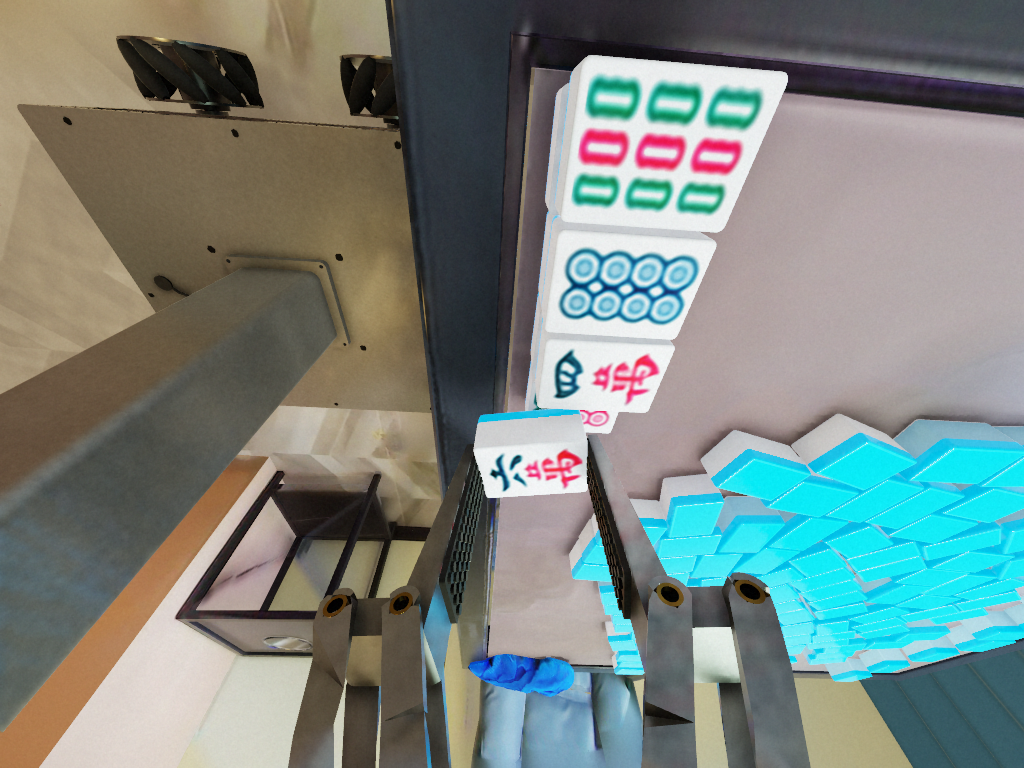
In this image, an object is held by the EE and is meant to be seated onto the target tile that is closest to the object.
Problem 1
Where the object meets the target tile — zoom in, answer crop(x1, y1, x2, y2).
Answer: crop(350, 260, 690, 600)
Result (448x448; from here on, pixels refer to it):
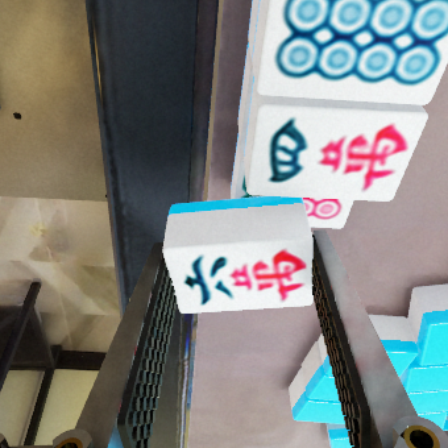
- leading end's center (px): [239, 230]
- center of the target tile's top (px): [295, 197]
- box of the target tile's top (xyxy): [230, 159, 368, 230]
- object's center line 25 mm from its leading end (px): [241, 278]
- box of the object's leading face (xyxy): [170, 190, 302, 264]
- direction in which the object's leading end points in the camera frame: [0.02, -0.57, 0.82]
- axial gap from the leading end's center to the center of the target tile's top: 14.4 mm
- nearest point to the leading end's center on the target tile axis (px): [300, 221]
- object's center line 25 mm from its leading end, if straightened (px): [241, 281]
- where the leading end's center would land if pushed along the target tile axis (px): [237, 205]
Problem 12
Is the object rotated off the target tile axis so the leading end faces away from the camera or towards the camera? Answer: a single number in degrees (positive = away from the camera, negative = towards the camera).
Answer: +4
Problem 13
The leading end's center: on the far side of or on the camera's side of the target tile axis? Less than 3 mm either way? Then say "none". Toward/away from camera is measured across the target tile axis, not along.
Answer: none
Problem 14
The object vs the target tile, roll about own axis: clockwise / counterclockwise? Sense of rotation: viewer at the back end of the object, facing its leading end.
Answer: counterclockwise
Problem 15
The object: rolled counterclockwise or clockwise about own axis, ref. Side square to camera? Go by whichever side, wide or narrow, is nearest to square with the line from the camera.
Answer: counterclockwise
